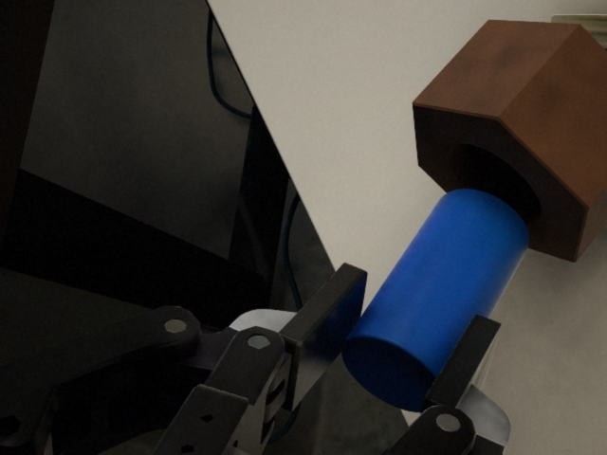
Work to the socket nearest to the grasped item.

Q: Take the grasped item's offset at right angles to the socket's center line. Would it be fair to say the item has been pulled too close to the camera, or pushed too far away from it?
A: pushed

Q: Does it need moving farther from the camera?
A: No.

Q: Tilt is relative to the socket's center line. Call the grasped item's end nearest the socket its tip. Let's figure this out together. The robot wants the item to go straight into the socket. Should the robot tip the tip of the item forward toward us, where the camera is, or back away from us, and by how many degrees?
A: Forward toward us, 19 degrees.

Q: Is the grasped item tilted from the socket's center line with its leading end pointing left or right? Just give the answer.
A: left

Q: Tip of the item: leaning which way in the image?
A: Left

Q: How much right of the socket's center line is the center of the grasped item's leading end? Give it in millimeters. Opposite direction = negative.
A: 5.3

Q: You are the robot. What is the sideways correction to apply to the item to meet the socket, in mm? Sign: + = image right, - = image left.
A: -5.3 mm

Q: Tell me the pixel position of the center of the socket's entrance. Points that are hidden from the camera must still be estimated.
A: [493, 184]

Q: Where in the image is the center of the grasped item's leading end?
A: [481, 226]

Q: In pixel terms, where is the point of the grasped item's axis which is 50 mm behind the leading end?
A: [407, 349]

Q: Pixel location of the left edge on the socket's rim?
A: [449, 149]

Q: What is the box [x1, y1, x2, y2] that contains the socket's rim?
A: [448, 143, 540, 223]

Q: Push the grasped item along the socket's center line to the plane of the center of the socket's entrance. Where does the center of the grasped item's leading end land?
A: [499, 205]
